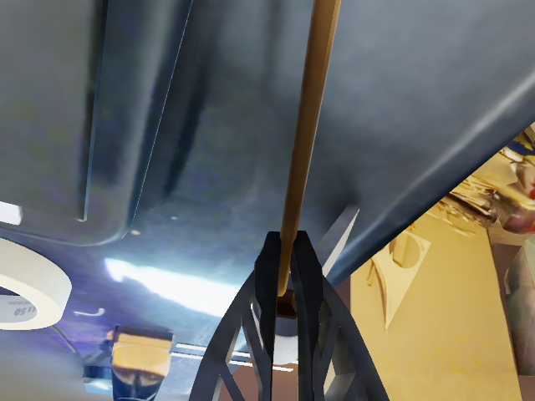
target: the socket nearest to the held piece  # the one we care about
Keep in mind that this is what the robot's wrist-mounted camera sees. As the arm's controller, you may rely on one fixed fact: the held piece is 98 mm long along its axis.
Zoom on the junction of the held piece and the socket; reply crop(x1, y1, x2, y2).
crop(220, 230, 340, 350)
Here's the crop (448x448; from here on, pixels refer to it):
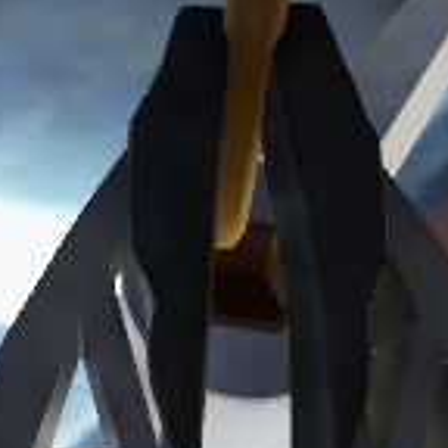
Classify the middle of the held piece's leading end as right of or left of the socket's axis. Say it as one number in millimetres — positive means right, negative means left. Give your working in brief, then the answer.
Leading end at [220, 227], socket at [247, 273]
Gap along the axis ≈ 8.0 mm
Pushed straight in, it lands at [214, 261]
Its miss has a component of 34.6 px left
Scale that way ≈ 10.17 px/mm
Offset = 34.6 / 10.17 = 3.4 mm
Answer: -3.4
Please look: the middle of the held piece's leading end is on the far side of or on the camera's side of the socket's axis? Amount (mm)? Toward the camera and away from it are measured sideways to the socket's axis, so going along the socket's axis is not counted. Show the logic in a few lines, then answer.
Leading end at [220, 227], socket at [247, 273]
Gap along the axis ≈ 8.0 mm
Pushed straight in, it lands at [214, 261]
Its miss has a component of 3.8 px away from the camera
Scale that way ≈ 9.59 px/mm
Offset = 3.8 / 9.59 = 0.4 mm
Answer: Far side, 0.4 mm
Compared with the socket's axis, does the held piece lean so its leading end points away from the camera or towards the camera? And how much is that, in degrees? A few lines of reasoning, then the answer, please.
If it were straight, the held piece would be seen about 25° from end-on
It's seen about 32° from end-on
Its rear end leans 32 - 25 = 7° away from the camera, so its leading end points towards the camera
Answer: Towards, 7°
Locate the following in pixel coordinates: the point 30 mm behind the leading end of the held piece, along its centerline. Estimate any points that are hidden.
[253, 29]
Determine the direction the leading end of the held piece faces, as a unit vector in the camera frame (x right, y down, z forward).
[-0.07, 0.69, 0.72]
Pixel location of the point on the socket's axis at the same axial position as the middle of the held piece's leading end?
[254, 239]
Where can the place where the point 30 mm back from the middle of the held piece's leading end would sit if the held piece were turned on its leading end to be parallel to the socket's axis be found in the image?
[249, 67]
